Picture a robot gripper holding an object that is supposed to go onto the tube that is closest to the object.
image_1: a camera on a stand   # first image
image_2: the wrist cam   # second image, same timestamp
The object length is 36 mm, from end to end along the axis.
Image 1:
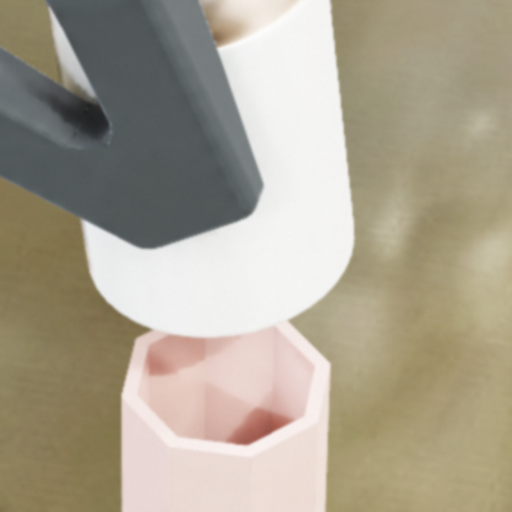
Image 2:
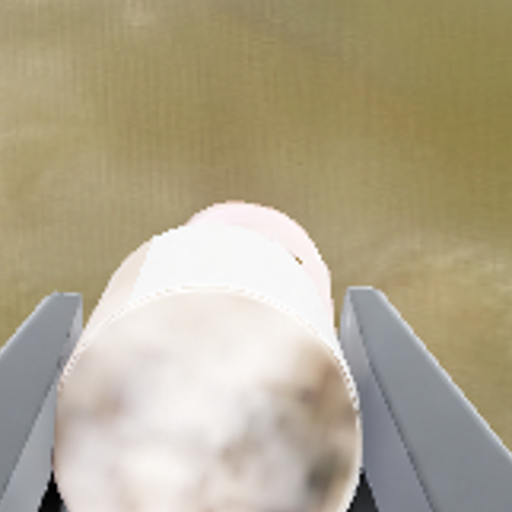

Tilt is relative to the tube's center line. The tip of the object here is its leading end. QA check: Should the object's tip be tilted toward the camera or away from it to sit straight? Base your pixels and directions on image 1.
The tip should be tilted 3° away from the camera.
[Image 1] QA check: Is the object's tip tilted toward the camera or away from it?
The tip is tilted 3° toward the camera.
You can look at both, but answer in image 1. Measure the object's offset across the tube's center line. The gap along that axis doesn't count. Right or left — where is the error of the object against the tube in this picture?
Left
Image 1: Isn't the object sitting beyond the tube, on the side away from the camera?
Yes
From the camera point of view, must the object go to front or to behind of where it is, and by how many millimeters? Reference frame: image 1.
To front, 5.7 mm
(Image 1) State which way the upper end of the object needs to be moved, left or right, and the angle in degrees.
Right, 6 degrees
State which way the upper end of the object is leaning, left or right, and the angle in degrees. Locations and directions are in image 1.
Left, 6 degrees
